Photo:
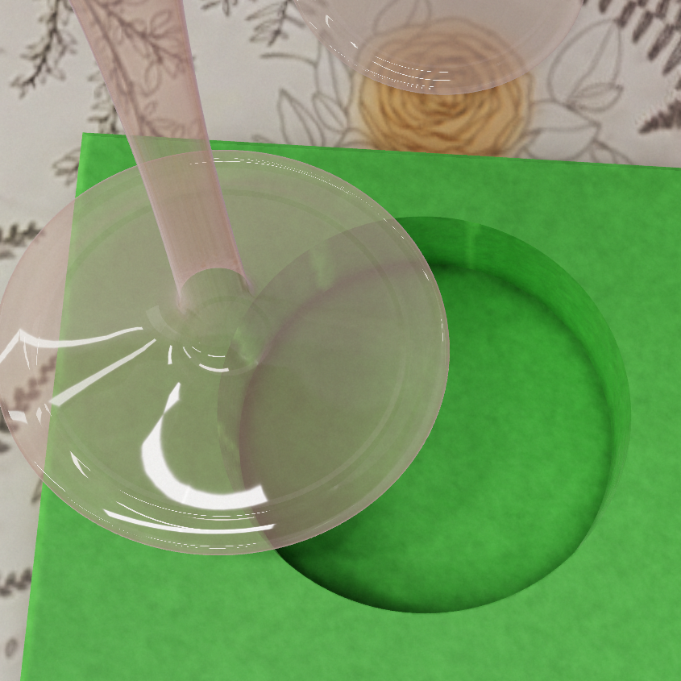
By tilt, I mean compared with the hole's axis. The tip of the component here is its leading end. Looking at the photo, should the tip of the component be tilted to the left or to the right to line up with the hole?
To the right.
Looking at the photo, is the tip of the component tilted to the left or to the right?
To the left.
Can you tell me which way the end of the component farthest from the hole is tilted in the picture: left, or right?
Right
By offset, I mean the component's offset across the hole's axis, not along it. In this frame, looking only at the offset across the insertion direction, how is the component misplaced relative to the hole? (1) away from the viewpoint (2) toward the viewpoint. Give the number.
1
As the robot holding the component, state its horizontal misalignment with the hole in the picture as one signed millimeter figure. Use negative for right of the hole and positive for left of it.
+28.0 mm
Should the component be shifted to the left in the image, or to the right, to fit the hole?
It should be shifted to the right.
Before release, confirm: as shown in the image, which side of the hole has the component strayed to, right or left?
Left
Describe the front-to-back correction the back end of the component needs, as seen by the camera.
Leaning toward the camera
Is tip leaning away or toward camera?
toward
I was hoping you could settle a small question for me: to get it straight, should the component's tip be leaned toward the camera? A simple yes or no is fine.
No
